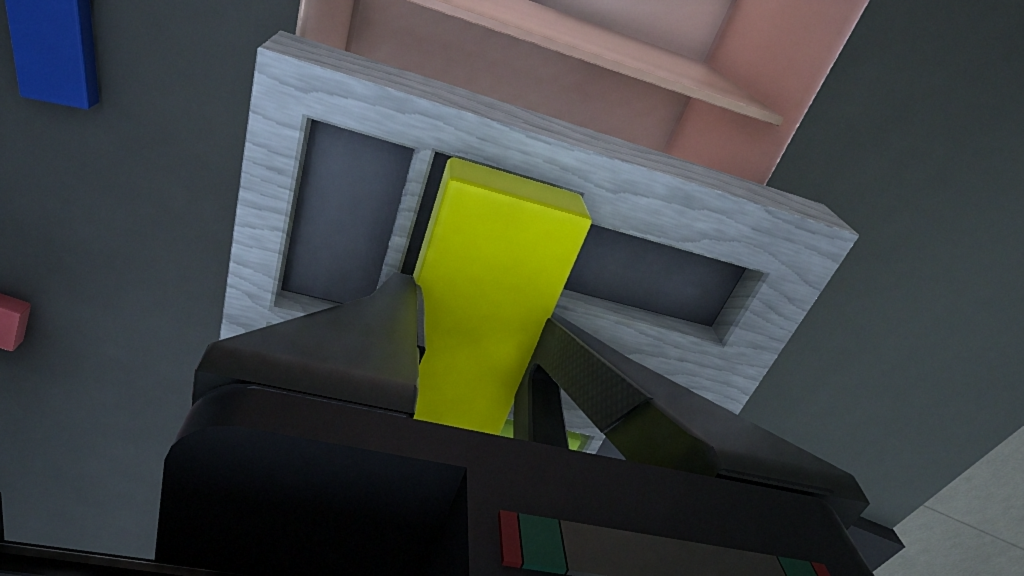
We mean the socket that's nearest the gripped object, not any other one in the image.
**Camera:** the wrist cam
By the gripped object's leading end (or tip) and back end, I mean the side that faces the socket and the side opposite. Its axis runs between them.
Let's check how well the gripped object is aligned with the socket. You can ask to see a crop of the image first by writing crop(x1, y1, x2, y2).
crop(240, 10, 780, 550)
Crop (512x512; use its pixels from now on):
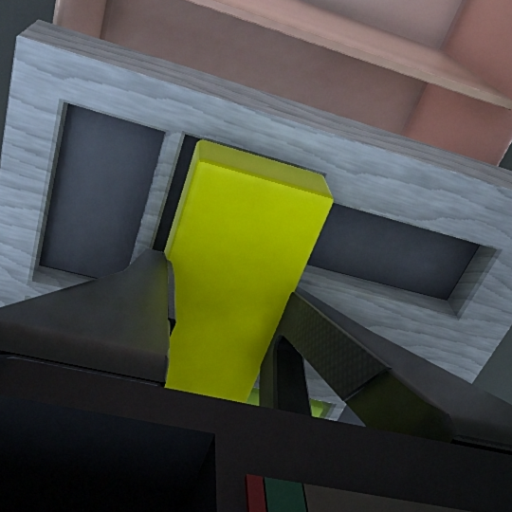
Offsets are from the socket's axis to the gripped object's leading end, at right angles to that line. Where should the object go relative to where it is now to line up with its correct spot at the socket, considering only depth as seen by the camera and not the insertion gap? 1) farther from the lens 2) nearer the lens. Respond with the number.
1
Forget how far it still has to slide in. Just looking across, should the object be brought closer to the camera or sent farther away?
farther away
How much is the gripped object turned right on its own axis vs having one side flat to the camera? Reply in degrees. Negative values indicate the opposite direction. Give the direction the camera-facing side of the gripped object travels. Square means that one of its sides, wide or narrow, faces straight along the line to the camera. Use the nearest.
20
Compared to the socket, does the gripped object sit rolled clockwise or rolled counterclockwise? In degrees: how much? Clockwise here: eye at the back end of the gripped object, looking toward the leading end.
0°
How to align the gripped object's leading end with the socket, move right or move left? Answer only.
left
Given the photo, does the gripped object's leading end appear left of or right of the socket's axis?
right
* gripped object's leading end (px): (222, 268)
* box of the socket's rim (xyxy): [120, 132, 325, 376]
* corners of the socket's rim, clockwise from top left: (183, 132), (325, 174), (239, 376), (120, 352)
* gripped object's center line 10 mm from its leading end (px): (224, 291)
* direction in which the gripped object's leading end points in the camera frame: [-0.08, -0.51, 0.86]
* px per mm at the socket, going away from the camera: 3.5
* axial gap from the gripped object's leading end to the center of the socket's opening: 2.7 mm
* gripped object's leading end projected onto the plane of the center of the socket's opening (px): (222, 262)
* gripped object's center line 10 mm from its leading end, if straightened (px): (223, 292)
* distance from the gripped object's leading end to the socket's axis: 2.8 mm
